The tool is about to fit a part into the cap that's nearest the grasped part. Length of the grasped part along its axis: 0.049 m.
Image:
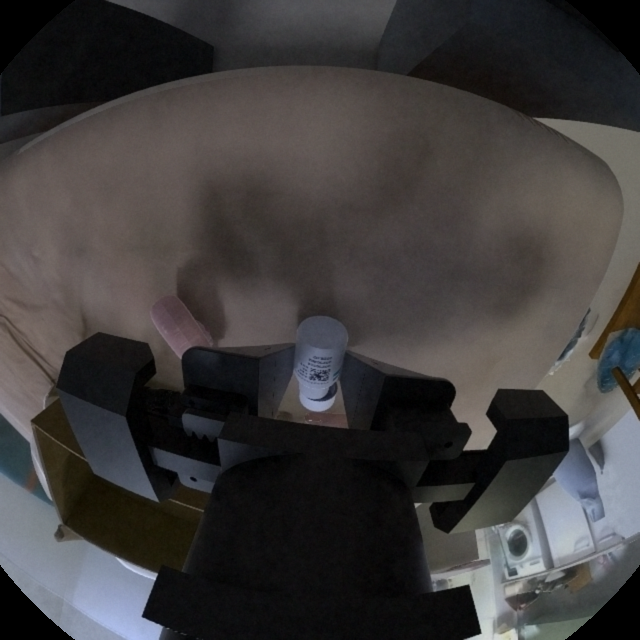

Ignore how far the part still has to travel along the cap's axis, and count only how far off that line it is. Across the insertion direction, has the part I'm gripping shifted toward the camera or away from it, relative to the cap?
It has shifted toward the camera.
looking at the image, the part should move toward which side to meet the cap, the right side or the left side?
the right side
